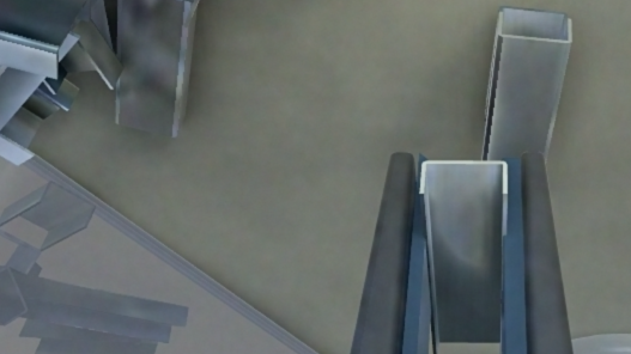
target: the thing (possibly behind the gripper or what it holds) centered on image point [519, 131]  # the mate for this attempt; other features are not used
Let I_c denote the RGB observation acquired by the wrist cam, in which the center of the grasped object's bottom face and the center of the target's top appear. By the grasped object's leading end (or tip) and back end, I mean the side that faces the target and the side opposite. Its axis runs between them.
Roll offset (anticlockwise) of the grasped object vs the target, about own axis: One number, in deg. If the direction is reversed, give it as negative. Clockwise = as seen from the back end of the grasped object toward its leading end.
5
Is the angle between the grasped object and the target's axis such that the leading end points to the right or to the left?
Left
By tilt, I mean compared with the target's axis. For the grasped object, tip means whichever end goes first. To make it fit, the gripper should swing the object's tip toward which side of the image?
Right
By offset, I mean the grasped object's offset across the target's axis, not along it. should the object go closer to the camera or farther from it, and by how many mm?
closer to the camera, 1.6 mm
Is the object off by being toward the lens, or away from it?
Away from the lens, 1.6 mm.
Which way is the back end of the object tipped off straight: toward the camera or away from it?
The back end is tipped toward the camera.
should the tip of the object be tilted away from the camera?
no
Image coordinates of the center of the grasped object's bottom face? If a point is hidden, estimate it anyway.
(467, 260)
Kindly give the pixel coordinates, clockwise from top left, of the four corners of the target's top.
(496, 35), (573, 42), (538, 208), (476, 202)
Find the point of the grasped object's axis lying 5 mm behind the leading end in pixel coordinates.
(466, 286)
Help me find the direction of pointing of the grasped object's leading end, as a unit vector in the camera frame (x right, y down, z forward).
[0.00, -0.67, 0.74]
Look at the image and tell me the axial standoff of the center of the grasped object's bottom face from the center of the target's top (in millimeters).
27.7 mm
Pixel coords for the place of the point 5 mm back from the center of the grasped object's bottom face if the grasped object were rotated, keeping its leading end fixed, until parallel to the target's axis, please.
(465, 287)
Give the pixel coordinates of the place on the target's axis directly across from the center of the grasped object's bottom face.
(513, 258)
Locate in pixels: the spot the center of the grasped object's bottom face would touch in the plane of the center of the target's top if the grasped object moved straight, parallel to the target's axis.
(478, 134)
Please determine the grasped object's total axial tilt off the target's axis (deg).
5 degrees
